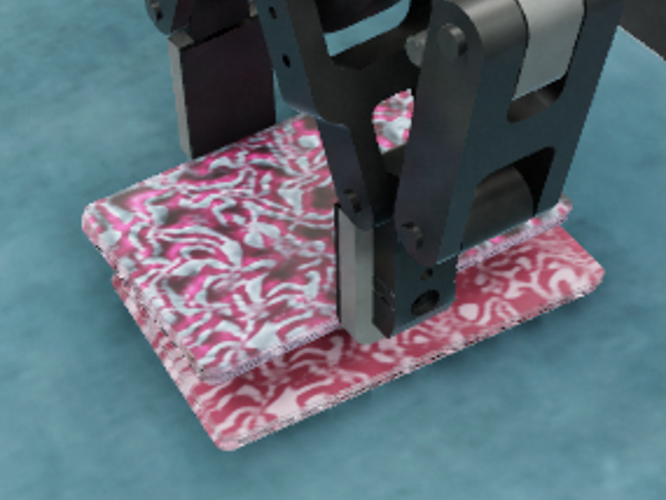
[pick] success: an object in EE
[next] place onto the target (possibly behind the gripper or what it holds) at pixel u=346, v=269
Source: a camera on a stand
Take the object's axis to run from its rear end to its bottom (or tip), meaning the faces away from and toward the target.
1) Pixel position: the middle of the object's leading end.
(315, 220)

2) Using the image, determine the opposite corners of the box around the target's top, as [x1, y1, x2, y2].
[108, 118, 613, 444]

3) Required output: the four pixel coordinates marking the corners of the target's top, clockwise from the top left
(108, 263), (451, 118), (613, 275), (224, 444)

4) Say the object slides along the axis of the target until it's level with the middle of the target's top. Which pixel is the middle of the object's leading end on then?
(316, 249)

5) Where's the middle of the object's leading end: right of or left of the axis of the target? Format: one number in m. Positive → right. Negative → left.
-0.0062

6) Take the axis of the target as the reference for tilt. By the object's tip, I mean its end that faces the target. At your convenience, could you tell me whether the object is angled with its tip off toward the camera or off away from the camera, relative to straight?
Toward

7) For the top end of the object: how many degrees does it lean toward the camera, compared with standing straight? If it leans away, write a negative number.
-2°

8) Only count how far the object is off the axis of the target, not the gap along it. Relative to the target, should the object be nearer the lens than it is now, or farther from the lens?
Nearer

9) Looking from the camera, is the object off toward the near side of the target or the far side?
Far side

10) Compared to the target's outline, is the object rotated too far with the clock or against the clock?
against

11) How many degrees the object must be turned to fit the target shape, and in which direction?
4° clockwise

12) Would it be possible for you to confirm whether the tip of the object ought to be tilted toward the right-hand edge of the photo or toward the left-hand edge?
It ought to be tilted toward the right-hand edge.

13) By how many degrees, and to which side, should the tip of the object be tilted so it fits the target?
3° to the right

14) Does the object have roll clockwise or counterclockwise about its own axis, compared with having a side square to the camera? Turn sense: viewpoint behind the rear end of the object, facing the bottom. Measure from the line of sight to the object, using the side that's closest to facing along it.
counterclockwise
